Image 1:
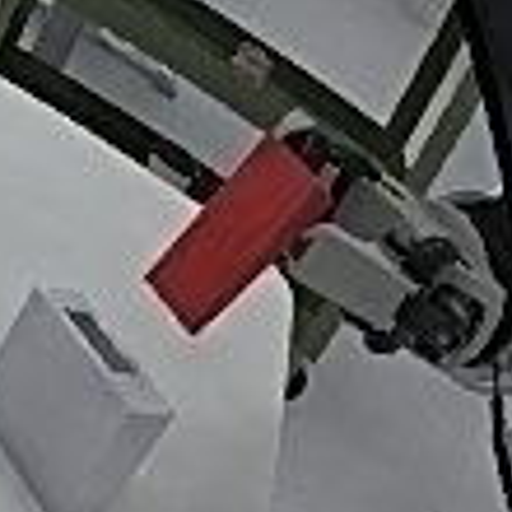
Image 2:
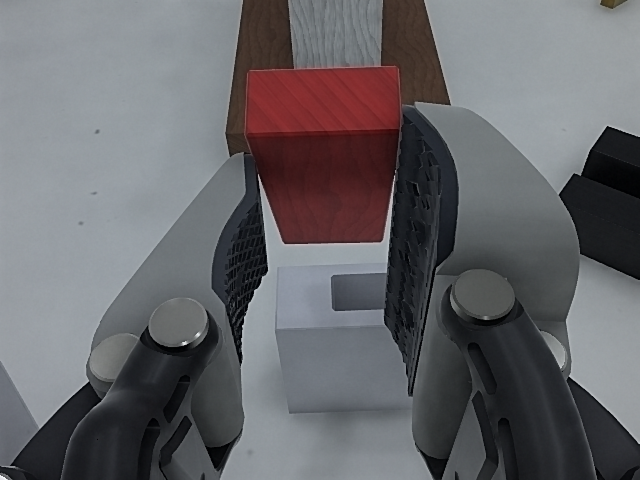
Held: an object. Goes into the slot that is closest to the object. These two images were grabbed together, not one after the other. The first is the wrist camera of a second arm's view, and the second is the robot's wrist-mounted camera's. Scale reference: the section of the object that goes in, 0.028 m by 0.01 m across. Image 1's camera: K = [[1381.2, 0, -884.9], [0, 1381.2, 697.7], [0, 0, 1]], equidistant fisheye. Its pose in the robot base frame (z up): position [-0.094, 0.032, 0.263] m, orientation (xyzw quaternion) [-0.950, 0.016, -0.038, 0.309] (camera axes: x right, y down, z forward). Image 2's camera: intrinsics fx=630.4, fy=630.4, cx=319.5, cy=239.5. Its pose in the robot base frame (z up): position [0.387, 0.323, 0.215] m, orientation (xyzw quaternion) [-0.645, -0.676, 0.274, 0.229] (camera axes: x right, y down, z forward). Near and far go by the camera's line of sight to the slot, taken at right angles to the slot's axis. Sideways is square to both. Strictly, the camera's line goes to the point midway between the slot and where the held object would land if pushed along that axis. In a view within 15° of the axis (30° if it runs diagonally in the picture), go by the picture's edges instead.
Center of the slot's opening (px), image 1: (100, 341)
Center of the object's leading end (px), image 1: (167, 307)
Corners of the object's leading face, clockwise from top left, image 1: (141, 276), (148, 282), (194, 339), (188, 333)
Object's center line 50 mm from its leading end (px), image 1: (266, 203)
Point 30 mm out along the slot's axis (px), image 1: (140, 274)
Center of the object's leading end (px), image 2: (332, 235)
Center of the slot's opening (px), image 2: (382, 290)
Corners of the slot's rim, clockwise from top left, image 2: (330, 274), (430, 270), (437, 307), (331, 311)
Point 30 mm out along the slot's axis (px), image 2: (385, 225)
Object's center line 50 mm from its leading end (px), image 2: (326, 148)
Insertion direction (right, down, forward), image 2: [0.04, 0.67, 0.74]
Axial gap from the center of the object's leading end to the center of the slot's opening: 29 mm
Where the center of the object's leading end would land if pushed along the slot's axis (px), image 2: (335, 297)
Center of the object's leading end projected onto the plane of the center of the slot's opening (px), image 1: (126, 372)
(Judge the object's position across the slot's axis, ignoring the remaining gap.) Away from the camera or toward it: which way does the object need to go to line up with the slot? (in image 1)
away
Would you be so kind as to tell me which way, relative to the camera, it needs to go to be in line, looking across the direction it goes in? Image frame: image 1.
Away from the camera
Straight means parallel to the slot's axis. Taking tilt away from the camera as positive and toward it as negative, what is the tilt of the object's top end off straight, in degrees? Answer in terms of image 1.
+17.4°
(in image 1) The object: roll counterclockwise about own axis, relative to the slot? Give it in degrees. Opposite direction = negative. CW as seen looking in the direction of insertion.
-1.6
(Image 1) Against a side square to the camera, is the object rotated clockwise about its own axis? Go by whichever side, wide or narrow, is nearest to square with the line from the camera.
Yes
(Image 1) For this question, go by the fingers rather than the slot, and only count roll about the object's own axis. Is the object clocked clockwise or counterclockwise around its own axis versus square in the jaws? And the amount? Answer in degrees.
Clockwise, 0.3°
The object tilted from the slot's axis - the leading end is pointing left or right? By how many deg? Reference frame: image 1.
Left, 12.1°
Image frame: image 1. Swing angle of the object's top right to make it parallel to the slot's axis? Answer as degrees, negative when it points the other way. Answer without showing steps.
-12.1
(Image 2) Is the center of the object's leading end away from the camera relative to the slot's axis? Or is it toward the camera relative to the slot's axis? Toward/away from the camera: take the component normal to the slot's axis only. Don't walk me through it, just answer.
Toward
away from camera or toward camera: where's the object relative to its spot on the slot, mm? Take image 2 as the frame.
toward camera, 3 mm
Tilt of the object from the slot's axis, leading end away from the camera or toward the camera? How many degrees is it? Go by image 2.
Away, 21.1°
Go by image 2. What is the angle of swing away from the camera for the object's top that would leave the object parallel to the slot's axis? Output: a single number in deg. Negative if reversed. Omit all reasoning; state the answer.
+21.1
